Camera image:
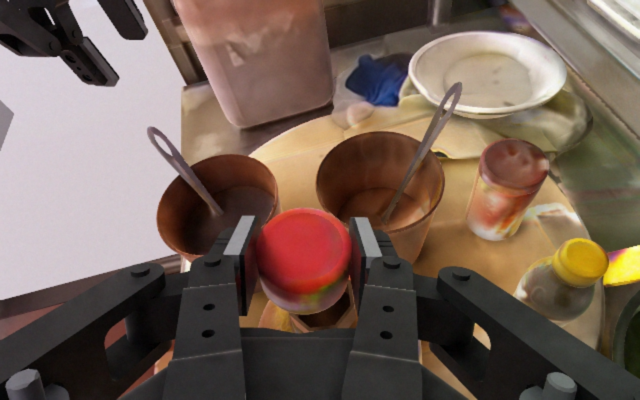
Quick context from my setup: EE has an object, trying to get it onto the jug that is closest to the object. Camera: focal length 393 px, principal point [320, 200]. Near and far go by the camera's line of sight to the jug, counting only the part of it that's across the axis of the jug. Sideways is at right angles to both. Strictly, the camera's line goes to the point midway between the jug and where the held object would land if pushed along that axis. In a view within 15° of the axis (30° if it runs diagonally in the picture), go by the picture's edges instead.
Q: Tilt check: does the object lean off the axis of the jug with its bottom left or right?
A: left
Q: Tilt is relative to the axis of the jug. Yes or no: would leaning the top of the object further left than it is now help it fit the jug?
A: yes
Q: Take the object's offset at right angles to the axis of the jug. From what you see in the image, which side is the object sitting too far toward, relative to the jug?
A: The left
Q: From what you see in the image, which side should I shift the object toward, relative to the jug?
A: The right
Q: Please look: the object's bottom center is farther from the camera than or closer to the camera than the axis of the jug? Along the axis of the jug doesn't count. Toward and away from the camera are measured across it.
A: farther
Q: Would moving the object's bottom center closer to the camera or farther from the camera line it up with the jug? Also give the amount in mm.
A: closer, 5 mm
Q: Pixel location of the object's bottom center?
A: [304, 272]
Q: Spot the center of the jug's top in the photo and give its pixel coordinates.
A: [320, 297]
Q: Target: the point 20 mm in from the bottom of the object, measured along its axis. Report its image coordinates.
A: [304, 247]
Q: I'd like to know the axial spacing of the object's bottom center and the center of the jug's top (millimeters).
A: 18 mm
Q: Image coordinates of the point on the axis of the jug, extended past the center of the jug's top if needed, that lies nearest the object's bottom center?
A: [313, 280]
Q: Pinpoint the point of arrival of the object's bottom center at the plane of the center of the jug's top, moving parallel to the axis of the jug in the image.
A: [311, 289]
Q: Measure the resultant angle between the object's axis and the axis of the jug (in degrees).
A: 10°
